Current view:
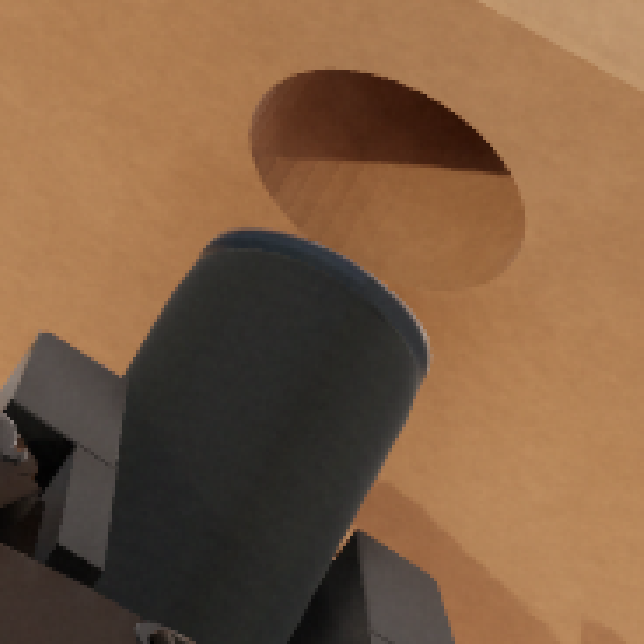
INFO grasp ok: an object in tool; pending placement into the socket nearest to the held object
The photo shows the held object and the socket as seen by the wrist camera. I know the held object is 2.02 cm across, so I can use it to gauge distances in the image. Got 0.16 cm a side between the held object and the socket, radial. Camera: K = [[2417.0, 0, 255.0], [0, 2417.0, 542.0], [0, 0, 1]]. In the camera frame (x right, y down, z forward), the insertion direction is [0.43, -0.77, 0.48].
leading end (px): (316, 309)
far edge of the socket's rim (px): (341, 260)
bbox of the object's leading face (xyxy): [203, 225, 433, 386]
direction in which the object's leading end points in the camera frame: [0.45, -0.82, 0.36]
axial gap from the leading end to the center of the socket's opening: 12 mm
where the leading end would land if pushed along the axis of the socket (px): (378, 201)
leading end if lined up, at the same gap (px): (323, 292)

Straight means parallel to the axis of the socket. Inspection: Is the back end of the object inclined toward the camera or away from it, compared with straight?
The back end is inclined 7.8° away from the camera.

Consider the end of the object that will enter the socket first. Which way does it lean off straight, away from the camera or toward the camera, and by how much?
Toward the camera, 7.8°

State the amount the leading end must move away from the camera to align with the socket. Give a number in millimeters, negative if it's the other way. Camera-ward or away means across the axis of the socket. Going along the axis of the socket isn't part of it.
-2

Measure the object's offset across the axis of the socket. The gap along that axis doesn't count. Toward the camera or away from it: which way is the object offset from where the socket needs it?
Away
